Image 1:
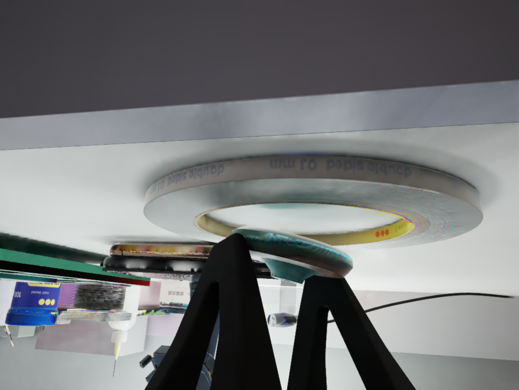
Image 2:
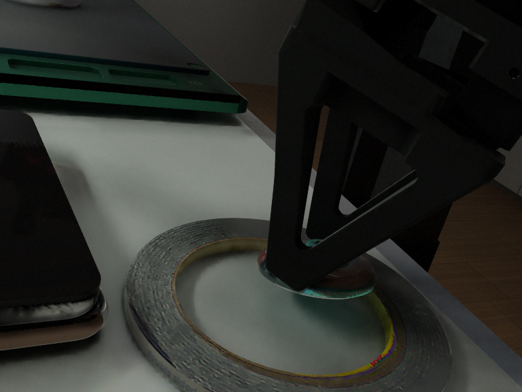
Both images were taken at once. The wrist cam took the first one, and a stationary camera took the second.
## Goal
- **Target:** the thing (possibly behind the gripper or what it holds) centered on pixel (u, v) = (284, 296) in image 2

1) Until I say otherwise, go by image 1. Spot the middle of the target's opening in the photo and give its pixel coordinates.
(300, 230)

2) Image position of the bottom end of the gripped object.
(292, 240)

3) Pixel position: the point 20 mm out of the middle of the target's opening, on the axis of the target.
(299, 283)

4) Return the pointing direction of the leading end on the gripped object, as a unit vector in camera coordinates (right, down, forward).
[0.25, -0.94, 0.23]

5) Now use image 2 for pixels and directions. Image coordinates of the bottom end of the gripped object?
(314, 278)

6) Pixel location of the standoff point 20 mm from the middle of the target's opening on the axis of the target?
(298, 249)

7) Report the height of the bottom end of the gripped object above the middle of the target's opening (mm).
6.3 mm

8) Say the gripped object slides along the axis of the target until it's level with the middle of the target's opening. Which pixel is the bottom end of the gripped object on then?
(310, 292)

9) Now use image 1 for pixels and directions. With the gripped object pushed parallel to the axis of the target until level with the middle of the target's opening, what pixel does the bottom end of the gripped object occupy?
(292, 223)

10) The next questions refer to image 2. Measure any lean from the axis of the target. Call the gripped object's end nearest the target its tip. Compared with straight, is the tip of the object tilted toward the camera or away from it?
The tip is tilted 10° toward the camera.

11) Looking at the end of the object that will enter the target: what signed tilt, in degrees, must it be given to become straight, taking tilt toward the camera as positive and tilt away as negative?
-10°

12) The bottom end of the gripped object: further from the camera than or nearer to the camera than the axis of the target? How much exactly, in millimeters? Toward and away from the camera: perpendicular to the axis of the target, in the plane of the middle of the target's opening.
further, 8.3 mm

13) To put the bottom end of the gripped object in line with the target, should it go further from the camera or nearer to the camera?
nearer

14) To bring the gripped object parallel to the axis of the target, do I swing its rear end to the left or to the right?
right

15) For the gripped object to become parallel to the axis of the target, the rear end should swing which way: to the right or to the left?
right

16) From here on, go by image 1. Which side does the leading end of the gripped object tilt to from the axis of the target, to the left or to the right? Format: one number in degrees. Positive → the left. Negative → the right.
-12

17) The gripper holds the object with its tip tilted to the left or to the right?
The tip is tilted to the right.

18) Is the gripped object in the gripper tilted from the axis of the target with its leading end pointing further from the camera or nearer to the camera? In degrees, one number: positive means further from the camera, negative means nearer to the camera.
-1
